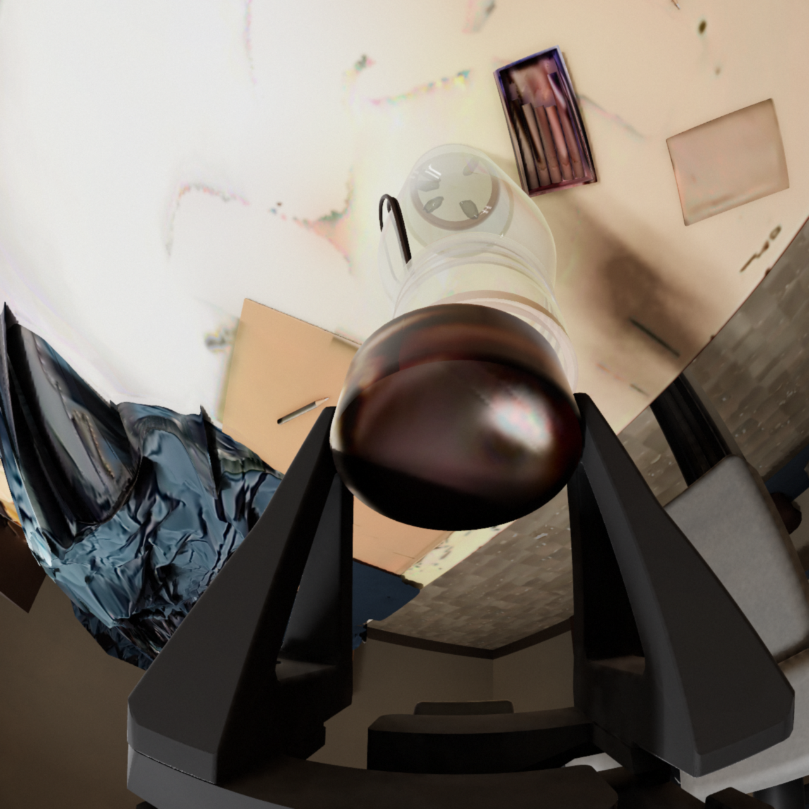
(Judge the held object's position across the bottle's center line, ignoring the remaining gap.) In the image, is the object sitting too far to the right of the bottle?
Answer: No
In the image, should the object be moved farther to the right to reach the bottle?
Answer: Yes
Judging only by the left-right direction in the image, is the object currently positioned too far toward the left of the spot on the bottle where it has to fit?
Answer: Yes
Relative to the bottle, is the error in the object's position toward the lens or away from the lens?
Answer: Away from the lens
